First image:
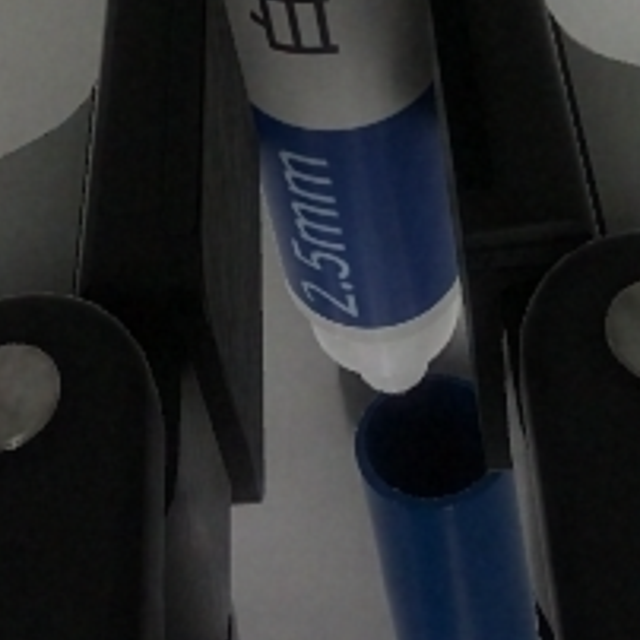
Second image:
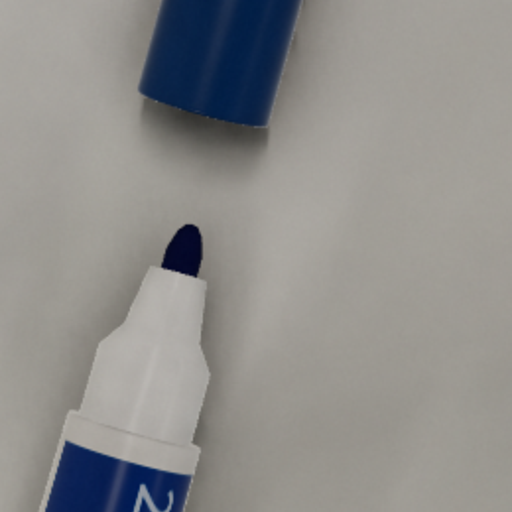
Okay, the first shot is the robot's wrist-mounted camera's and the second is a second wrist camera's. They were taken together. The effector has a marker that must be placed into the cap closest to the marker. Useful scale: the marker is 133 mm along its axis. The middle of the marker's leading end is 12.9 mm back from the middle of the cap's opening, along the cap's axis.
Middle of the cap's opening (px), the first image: (431, 436)
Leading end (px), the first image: (397, 386)
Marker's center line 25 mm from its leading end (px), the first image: (374, 252)
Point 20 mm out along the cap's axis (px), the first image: (407, 300)
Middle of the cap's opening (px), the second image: (202, 109)
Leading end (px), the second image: (192, 223)
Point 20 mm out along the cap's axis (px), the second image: (158, 270)
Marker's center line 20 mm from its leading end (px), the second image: (144, 393)
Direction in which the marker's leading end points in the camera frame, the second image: [0.27, -0.94, 0.20]
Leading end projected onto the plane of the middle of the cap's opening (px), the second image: (221, 117)
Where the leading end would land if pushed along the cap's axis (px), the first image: (414, 471)
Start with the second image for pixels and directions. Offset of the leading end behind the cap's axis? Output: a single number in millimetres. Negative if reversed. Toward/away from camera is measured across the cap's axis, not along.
-3.6
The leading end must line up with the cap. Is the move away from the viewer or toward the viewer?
Away
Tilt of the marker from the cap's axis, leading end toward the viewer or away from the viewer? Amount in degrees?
14° away
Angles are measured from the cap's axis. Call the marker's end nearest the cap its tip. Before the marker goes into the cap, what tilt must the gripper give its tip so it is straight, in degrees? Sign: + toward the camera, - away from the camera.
+14°
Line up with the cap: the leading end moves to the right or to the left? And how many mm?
2.4 mm left
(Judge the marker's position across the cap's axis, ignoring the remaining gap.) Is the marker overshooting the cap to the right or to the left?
right
